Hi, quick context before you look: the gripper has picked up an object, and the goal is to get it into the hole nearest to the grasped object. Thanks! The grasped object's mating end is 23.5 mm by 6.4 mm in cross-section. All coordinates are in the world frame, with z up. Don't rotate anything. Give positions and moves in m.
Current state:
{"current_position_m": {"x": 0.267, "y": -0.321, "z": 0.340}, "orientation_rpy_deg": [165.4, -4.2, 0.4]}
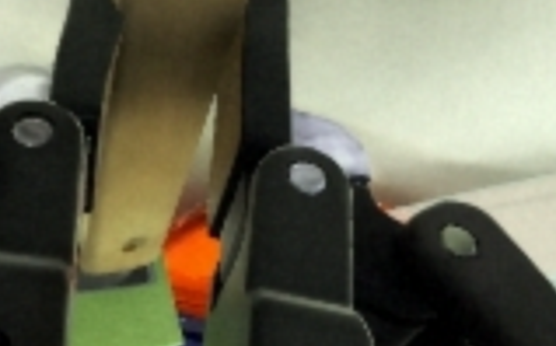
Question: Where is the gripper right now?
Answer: {"x": 0.267, "y": -0.321, "z": 0.340}
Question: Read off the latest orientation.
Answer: [165.4, -4.2, 0.4]
